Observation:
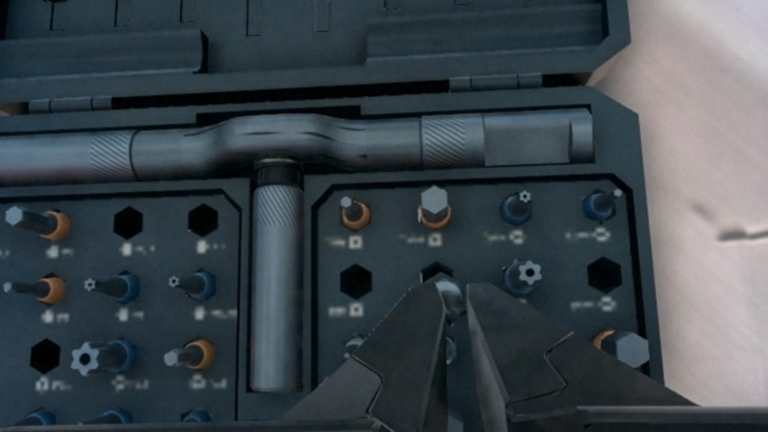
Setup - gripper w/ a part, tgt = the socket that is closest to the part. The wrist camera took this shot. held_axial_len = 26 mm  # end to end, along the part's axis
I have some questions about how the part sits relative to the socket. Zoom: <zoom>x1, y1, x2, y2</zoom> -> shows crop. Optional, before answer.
<zoom>380, 210, 520, 350</zoom>
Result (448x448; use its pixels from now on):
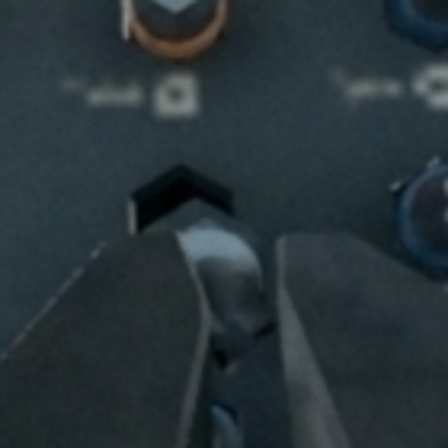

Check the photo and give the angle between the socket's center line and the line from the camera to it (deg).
4°

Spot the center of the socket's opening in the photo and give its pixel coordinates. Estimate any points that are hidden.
(183, 222)

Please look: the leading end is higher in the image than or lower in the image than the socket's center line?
lower

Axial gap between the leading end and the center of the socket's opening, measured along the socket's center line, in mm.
Hard to tell from nearly end-on: about 9 to 24 mm. A side view would help.

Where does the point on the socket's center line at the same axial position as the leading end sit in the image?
(182, 206)

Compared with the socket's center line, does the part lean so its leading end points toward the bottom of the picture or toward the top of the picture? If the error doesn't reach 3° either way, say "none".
up

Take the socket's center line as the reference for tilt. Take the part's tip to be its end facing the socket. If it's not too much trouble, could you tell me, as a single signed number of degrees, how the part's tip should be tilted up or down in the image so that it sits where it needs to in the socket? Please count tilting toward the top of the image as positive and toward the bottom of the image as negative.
-12°

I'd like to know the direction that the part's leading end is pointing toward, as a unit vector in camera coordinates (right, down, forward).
[0.02, -0.04, 1.00]

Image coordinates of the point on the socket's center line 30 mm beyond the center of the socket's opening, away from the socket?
(182, 182)

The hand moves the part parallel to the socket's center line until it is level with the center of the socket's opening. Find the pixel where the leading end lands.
(195, 267)

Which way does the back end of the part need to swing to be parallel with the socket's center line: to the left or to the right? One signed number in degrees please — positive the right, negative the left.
-3

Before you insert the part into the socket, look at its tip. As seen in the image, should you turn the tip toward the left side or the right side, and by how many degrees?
The right side, 3 degrees

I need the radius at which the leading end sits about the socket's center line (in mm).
3.2 mm
